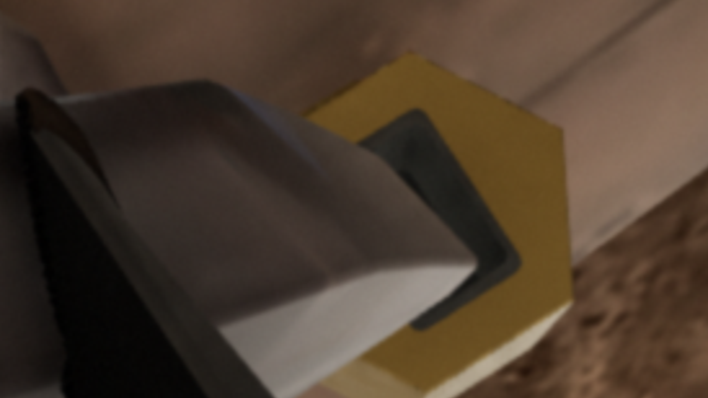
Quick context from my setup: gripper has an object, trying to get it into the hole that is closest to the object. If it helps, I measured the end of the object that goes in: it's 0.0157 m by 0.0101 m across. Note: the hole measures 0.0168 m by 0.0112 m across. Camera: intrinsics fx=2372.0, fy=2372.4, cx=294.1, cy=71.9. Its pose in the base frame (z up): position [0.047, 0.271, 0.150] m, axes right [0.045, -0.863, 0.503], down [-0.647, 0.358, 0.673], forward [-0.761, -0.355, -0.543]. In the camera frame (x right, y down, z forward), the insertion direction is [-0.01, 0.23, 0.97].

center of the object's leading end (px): x=410, y=226
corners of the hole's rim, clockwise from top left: x=326, y=177, x=420, y=119, x=511, y=259, x=416, y=319
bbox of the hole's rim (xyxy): [326, 119, 511, 319]
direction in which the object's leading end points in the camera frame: [0.22, 0.02, 0.98]
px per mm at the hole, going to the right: 10.0
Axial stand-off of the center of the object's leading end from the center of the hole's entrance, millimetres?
Unclear from nearly end-on: probably 0 to 19 mm. A side view would settle it.
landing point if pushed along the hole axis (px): x=407, y=234
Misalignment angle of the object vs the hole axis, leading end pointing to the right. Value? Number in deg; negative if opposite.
13
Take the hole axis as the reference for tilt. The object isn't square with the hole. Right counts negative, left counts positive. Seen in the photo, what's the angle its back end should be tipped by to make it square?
-13°
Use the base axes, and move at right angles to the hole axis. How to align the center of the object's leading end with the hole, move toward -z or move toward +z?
-z
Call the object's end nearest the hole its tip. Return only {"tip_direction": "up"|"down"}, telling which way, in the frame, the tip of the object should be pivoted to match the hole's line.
{"tip_direction": "down"}
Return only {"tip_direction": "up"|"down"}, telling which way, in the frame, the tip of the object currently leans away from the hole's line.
{"tip_direction": "up"}
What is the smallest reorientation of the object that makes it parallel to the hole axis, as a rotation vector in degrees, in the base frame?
[6, 4, -16]
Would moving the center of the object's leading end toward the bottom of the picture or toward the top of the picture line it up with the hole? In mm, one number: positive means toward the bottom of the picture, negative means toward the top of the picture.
-2
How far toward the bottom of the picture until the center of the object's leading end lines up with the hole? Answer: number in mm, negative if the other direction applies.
-2
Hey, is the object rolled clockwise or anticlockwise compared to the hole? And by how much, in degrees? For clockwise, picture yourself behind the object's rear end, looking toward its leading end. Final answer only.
11 degrees anticlockwise
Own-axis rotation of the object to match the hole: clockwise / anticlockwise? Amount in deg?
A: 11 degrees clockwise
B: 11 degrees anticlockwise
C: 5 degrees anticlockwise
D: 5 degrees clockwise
A
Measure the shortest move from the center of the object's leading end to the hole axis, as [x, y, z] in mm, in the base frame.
[0.8, -1.6, -0.7]
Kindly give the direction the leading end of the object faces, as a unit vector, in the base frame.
[-0.75, -0.53, -0.40]
